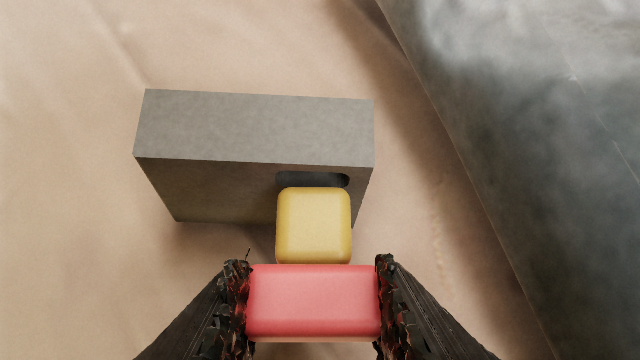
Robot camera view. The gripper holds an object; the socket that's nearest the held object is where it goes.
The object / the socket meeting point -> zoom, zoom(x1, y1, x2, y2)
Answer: zoom(170, 60, 470, 360)
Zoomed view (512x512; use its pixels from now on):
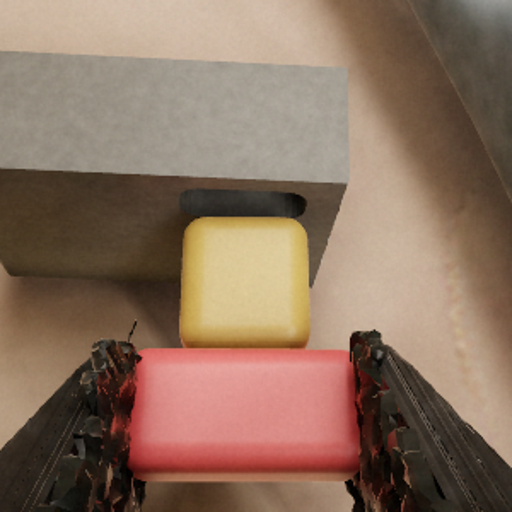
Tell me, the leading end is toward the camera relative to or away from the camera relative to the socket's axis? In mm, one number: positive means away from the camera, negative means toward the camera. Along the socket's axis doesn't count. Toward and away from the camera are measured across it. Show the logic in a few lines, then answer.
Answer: Leading end at (245, 223), socket at (242, 204)
Gap along the axis ≈ 1.8 mm
Pushed straight in, it lands at (245, 210)
Its miss has a component of 5.5 px away from the camera
Scale that way ≈ 3.12 px/mm
Offset = 5.5 / 3.12 = 1.8 mm
=> 1.8
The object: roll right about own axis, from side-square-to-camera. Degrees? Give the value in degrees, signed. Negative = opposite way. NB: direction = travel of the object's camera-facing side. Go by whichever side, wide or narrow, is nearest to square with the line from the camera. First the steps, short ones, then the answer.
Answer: Across its leading end, its midline runs from (187, 222) to (302, 223)
Square to the camera, that would run from (187, 222) to (303, 223)
So it's rolled about 0°
=> 0
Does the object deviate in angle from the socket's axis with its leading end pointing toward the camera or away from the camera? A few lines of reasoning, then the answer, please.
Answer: If it were straight, the object would be seen about 67° from end-on
It's seen about 63° from end-on
Its rear end leans 67 - 63 = 4° toward the camera, so its leading end points away from the camera
=> Away
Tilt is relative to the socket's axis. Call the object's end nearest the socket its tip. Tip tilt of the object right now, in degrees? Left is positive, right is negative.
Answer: +2°
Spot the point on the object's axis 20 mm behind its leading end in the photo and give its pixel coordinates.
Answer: (245, 371)
